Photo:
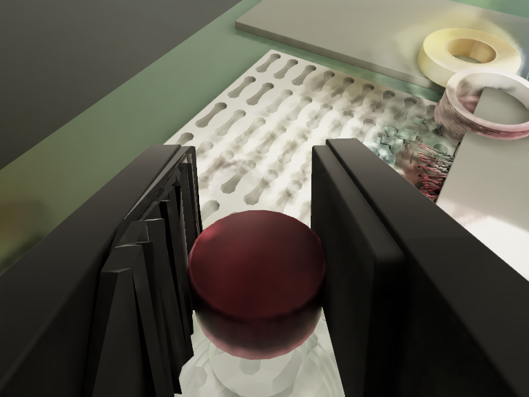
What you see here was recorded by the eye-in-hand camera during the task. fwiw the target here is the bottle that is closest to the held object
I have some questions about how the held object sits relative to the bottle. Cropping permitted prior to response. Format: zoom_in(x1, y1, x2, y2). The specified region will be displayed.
zoom_in(120, 187, 330, 397)
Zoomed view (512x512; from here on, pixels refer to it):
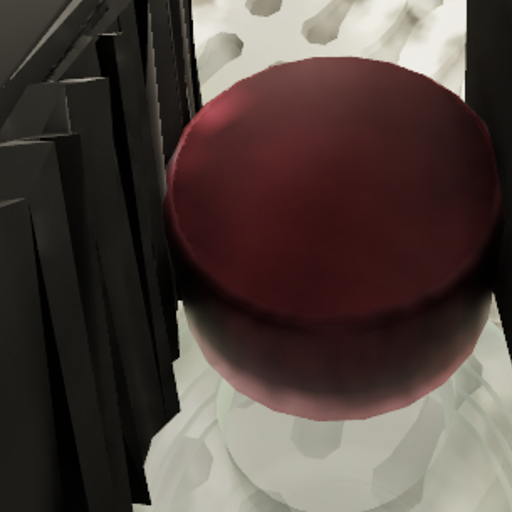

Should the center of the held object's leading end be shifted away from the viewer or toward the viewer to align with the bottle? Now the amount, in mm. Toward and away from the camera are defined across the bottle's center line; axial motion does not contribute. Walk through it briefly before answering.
Bottom at (338, 275), bottle at (335, 382)
Gap along the axis ≈ 14.0 mm
Pushed straight on, it lands at (339, 340)
Its miss has a component of 42.2 px away from the viewer
Scale that way ≈ 10.74 px/mm
Offset = 42.2 / 10.74 = 3.9 mm
=> 3.9 mm toward

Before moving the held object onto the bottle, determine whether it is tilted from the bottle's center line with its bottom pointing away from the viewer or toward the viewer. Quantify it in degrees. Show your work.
If it were straight, the held object would be seen about 25° from end-on
It's seen about 32° from end-on
Its tail end leans 32 - 25 = 7° away from the viewer, so its bottom points toward the viewer
=> 7° toward

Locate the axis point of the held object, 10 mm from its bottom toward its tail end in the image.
(335, 203)

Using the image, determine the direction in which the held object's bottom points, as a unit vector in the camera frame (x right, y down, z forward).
[0.01, 0.73, 0.69]

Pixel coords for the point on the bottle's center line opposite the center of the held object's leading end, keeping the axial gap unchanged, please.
(332, 322)

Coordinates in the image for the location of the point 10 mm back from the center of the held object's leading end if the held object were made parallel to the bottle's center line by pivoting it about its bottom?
(336, 217)
